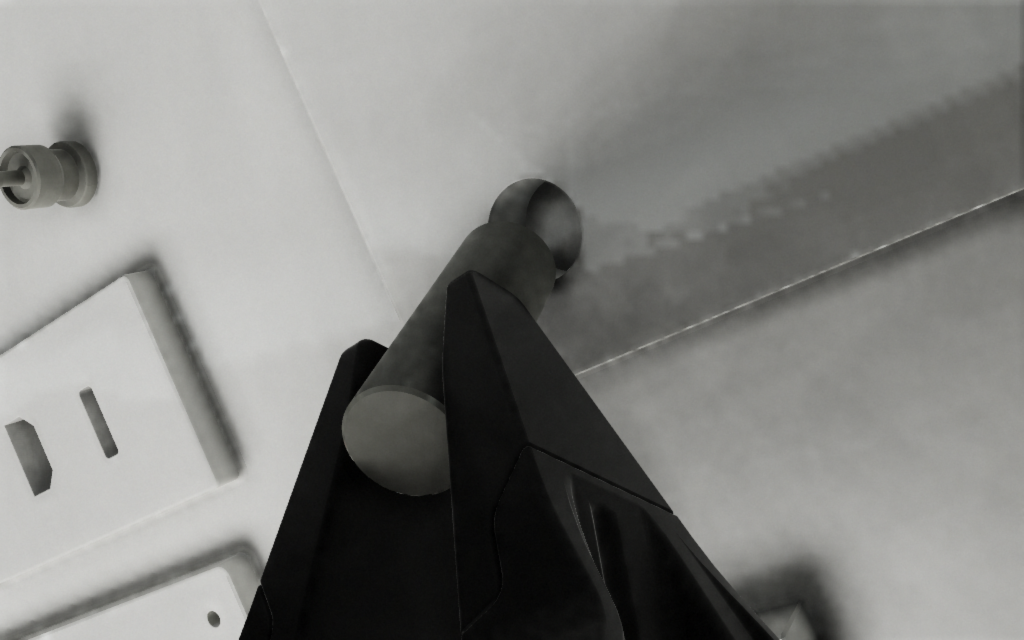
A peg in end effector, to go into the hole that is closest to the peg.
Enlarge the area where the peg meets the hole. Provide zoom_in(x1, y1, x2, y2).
zoom_in(270, 140, 710, 580)
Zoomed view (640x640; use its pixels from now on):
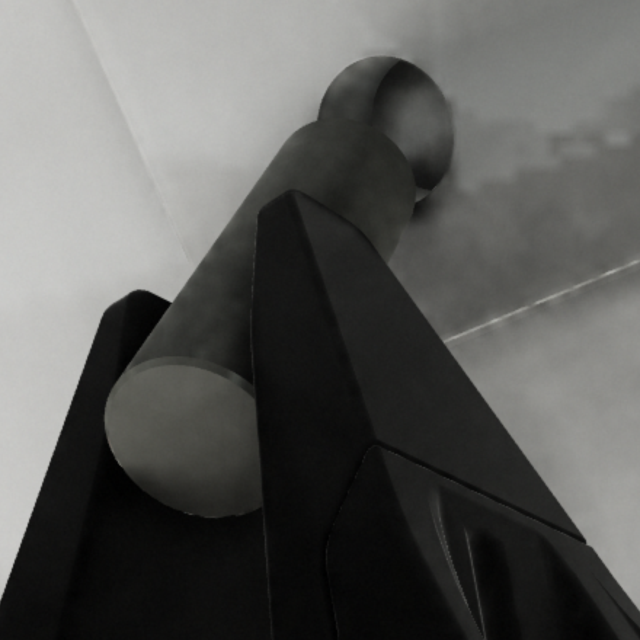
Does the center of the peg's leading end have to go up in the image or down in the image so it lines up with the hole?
Up
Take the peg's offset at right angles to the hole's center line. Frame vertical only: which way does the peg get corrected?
Toward the top
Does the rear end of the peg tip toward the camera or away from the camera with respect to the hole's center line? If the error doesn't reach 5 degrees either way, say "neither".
Toward
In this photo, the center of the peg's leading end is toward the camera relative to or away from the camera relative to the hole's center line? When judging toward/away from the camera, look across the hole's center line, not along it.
Away
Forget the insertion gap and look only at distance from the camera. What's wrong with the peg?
Too far from the camera.
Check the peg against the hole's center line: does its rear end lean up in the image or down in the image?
Down
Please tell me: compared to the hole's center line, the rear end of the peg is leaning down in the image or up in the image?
Down
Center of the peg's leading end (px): [345, 183]
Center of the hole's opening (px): [383, 133]
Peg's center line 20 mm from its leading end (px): [294, 271]
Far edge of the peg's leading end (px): [281, 203]
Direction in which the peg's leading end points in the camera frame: [0.25, -0.47, 0.85]
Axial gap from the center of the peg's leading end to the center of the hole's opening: 4.3 mm
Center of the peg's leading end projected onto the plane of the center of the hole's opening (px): [363, 178]
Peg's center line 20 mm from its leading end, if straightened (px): [249, 211]
